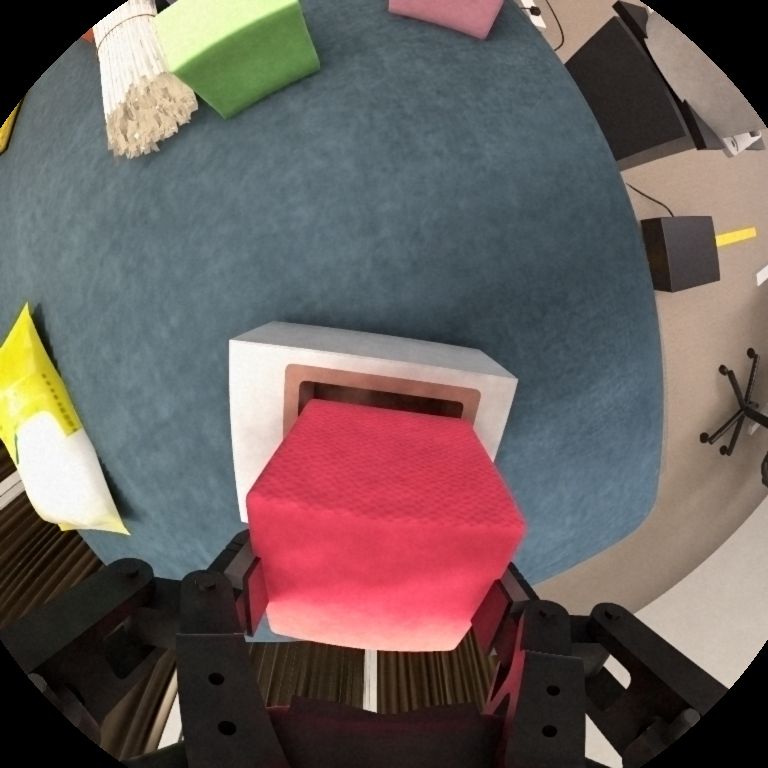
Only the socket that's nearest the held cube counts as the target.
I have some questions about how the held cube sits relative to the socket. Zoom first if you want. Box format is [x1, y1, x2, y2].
[170, 330, 520, 680]
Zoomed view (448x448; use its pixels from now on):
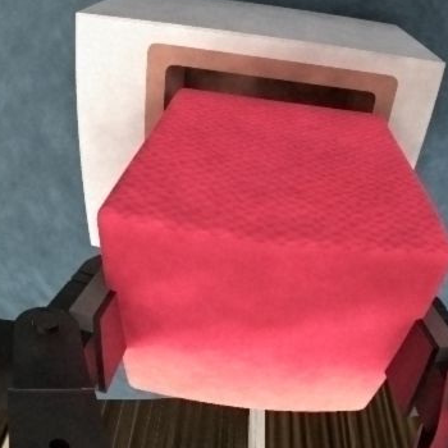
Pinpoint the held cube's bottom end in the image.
(269, 187)
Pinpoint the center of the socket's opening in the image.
(259, 171)
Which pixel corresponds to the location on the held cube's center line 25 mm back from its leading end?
(267, 231)
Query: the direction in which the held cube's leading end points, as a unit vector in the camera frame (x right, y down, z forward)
[0.01, -0.30, 0.95]
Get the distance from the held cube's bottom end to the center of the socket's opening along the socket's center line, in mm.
1.7
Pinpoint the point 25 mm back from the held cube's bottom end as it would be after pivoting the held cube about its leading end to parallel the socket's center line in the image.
(268, 232)
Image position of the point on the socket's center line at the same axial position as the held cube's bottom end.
(259, 173)
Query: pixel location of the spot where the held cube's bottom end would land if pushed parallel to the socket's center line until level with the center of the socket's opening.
(269, 184)
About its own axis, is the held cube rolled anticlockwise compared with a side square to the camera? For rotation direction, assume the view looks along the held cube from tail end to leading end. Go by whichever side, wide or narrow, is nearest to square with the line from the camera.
No
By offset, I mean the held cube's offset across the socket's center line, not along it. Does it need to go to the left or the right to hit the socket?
left
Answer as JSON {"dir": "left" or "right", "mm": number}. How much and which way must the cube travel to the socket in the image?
{"dir": "left", "mm": 3.8}
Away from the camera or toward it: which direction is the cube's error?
Away from the camera.
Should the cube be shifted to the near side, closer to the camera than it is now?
Yes
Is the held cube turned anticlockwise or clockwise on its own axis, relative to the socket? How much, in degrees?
0°
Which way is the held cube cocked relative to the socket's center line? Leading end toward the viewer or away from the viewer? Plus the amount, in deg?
1° away
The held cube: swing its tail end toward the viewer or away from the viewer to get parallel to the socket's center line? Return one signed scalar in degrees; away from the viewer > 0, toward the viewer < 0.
1
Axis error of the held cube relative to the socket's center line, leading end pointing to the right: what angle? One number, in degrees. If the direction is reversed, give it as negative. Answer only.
1
